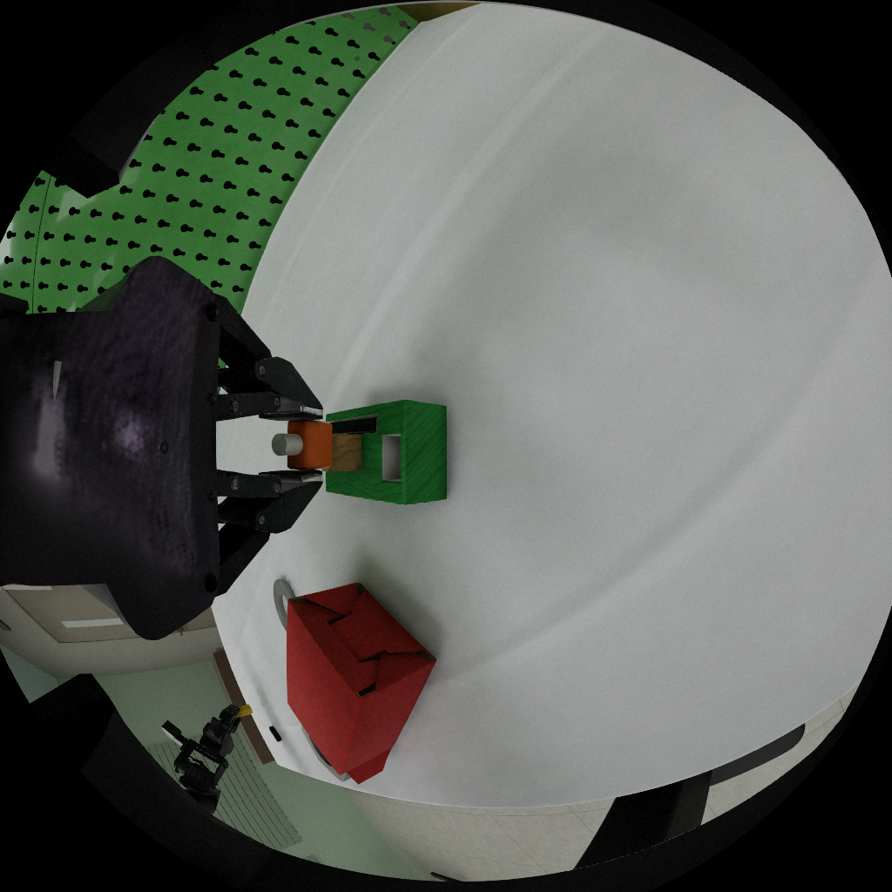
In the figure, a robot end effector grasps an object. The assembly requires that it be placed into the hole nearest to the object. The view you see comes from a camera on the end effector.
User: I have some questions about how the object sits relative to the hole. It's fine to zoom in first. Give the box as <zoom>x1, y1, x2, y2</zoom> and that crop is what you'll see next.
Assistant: <zoom>230, 300, 460, 530</zoom>
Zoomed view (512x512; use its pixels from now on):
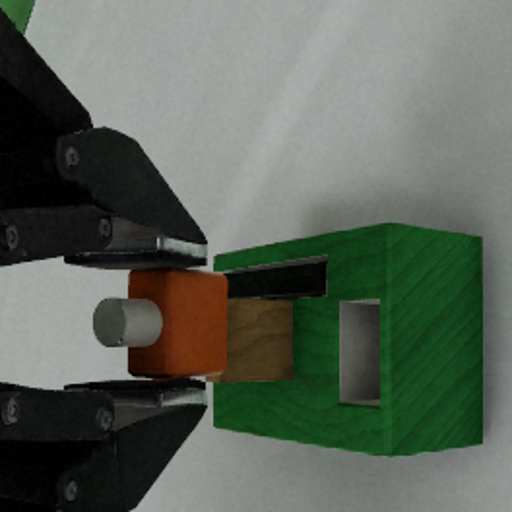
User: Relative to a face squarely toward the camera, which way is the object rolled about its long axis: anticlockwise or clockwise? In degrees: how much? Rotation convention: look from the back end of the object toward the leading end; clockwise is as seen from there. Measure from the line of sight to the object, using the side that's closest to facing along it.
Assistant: 0 degrees
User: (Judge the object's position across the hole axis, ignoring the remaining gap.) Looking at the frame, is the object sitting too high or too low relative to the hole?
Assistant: Too high
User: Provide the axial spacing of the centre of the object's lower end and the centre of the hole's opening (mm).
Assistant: 32 mm
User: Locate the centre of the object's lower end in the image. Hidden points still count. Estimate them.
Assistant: (207, 323)
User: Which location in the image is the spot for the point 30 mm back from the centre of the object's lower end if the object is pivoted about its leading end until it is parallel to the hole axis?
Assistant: (92, 320)
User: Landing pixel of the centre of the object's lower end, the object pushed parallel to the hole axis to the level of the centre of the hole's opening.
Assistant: (313, 325)
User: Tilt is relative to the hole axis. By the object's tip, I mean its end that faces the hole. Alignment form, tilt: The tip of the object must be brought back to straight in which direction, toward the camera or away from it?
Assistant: The tip must be brought back 27° toward the camera.
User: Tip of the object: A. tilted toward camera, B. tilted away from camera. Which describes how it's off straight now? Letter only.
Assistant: B
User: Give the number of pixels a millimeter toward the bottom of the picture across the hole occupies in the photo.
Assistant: 4.0
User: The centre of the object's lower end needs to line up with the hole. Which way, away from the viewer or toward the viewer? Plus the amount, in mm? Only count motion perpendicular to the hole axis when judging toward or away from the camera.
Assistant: Toward, 18 mm
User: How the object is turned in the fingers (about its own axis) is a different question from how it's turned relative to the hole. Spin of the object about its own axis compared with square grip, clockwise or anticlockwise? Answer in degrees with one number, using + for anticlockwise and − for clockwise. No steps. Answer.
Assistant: -1
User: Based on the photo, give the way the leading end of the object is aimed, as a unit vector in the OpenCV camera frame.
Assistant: [0.24, 0.00, 0.97]
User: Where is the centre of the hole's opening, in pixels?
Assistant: (356, 352)
